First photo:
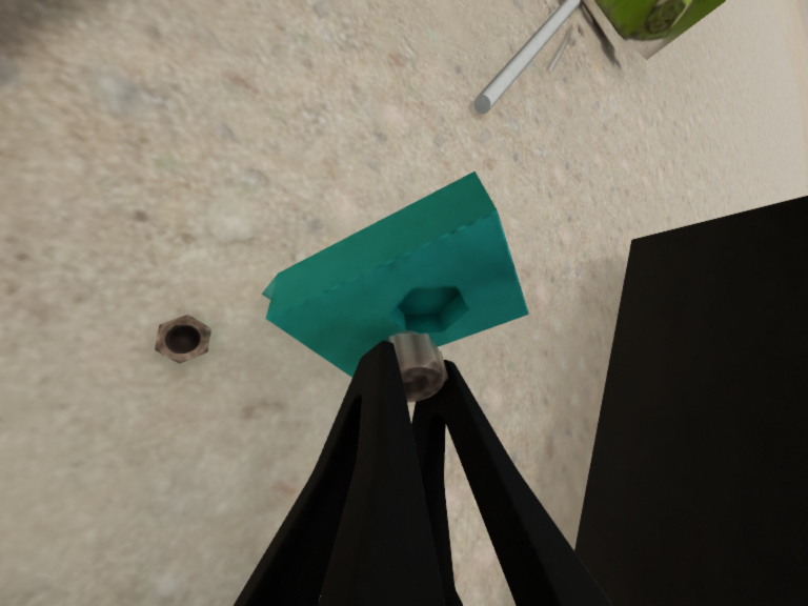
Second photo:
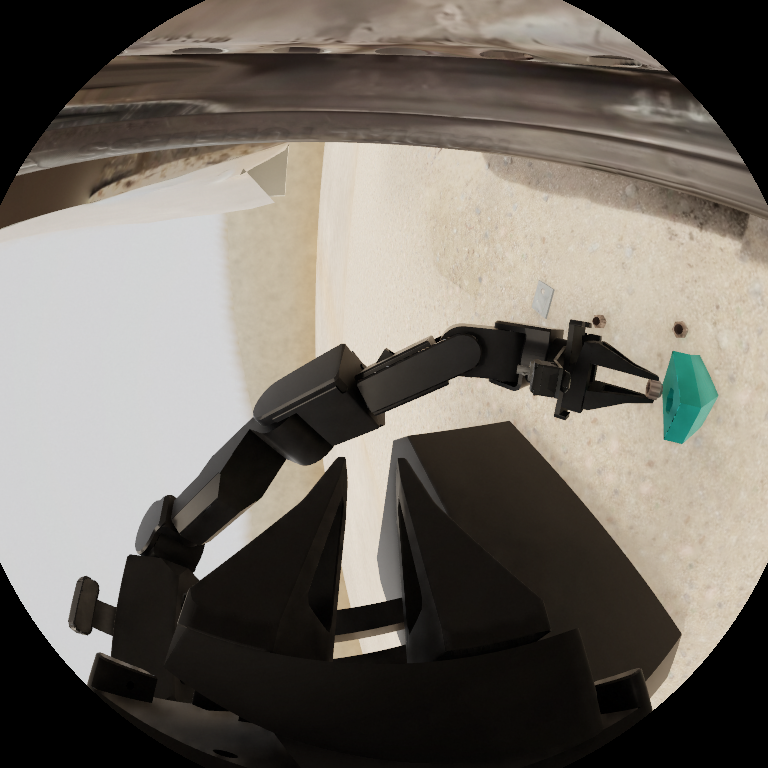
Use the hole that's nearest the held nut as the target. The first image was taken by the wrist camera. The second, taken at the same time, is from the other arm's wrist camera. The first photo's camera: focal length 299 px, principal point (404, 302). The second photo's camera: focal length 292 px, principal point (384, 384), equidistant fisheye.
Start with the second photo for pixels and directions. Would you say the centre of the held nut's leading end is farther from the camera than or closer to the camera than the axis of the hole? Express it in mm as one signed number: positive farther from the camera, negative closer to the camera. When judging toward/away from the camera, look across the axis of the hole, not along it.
+6.1

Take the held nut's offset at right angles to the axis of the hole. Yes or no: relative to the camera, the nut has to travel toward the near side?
Yes

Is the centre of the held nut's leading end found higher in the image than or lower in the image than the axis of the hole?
Higher

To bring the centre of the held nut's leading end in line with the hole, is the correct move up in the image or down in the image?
Down

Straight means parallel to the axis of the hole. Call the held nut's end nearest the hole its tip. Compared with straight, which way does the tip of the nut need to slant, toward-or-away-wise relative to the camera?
Toward the camera

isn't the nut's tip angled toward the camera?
no
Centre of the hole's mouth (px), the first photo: (429, 311)
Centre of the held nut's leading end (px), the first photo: (405, 344)
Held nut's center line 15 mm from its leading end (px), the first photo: (411, 384)
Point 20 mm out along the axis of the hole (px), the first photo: (439, 362)
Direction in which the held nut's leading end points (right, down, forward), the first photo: [-0.12, -0.67, 0.73]
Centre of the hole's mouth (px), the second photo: (669, 400)
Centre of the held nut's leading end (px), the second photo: (660, 390)
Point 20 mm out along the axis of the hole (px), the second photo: (652, 396)
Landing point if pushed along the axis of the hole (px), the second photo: (669, 392)
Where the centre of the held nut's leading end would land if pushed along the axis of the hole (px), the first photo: (402, 318)

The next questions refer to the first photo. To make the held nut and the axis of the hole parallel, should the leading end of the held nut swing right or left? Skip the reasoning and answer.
Right
